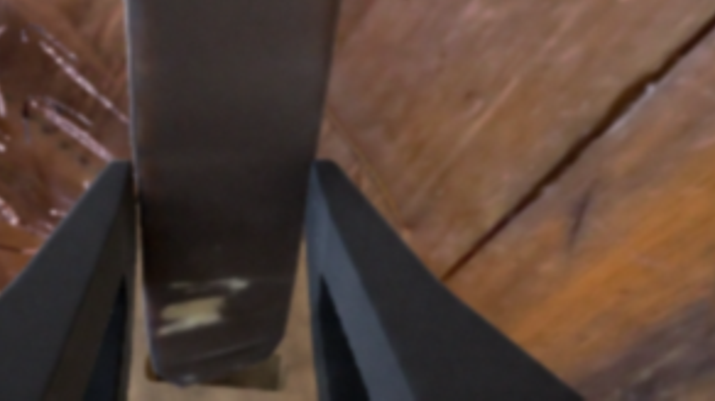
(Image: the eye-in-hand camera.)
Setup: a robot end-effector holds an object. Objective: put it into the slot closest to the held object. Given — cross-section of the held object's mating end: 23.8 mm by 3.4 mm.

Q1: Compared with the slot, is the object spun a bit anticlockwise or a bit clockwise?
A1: anticlockwise
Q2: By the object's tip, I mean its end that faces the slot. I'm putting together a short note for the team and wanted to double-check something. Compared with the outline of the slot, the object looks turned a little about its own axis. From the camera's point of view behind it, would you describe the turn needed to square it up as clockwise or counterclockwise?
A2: Clockwise
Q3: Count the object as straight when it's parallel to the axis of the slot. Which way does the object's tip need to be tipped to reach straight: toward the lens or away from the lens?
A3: Toward the lens, by 6°.
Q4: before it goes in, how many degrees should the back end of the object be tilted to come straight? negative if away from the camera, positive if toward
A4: -6°
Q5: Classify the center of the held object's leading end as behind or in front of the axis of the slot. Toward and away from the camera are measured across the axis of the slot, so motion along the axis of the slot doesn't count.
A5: in front
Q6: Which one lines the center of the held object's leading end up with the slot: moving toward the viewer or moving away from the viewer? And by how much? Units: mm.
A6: away, 12.9 mm
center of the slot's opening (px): (216, 367)
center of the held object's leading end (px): (215, 372)
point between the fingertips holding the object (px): (221, 194)
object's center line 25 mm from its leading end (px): (218, 294)
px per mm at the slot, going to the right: 5.1
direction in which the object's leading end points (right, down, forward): [-0.01, 0.74, 0.67]
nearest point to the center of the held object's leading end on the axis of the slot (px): (219, 309)
